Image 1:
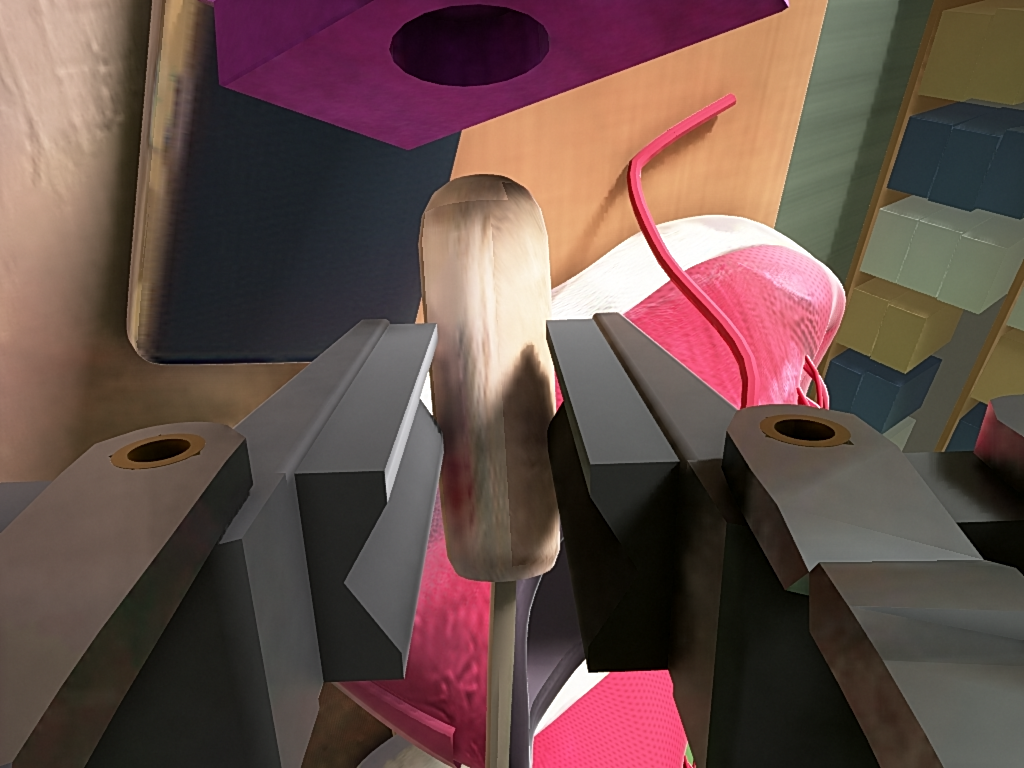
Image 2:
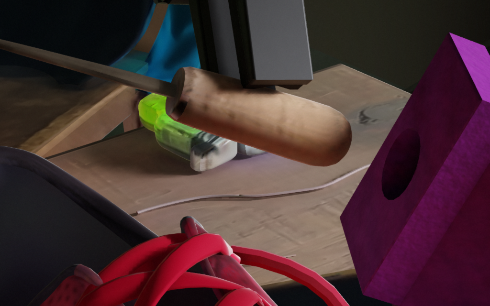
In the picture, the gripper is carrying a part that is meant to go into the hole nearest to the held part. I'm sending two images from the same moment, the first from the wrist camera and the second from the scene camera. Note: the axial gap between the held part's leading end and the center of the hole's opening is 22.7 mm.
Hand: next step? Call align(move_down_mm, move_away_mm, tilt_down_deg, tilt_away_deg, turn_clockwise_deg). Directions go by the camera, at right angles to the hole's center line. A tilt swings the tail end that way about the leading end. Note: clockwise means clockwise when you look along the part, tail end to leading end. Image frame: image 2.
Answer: align(0.4, -0.3, -2, 1, 0)
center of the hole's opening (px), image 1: (470, 50)
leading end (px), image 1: (479, 179)
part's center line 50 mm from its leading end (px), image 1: (498, 467)
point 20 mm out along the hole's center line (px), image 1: (478, 164)
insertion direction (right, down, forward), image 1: [-0.07, -1.00, 0.01]
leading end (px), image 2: (346, 143)
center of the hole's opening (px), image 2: (400, 163)
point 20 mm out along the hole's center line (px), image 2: (352, 147)
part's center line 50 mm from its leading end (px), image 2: (220, 105)
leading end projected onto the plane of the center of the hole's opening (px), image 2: (400, 162)
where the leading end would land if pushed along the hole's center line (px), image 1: (470, 48)
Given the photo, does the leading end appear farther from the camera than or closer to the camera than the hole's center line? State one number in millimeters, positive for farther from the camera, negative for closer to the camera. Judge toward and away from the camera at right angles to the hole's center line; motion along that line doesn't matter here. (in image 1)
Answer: -0.5
